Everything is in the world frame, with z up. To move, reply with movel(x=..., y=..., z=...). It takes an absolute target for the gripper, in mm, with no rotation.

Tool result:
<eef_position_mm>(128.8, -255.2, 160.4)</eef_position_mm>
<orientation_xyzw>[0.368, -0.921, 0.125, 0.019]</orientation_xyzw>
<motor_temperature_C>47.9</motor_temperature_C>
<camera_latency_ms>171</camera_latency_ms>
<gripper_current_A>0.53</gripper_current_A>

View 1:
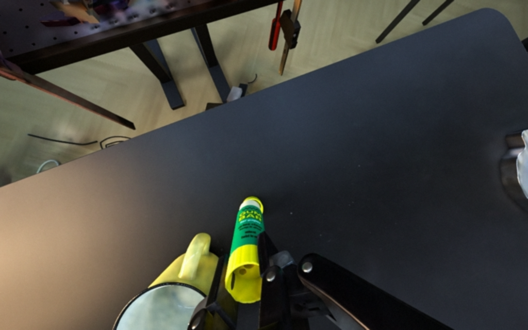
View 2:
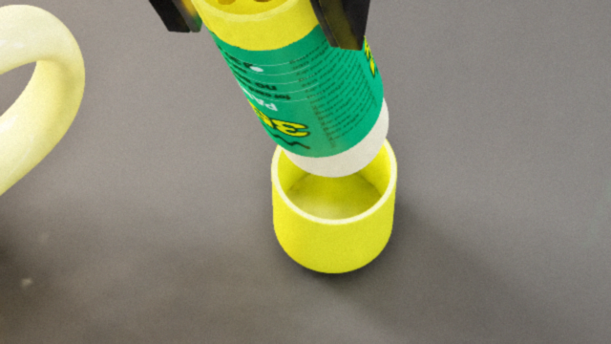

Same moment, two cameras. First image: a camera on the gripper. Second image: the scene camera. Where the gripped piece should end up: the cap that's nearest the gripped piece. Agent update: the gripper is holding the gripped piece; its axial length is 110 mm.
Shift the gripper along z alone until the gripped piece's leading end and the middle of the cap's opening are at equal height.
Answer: movel(x=128.8, y=-255.2, z=149.2)
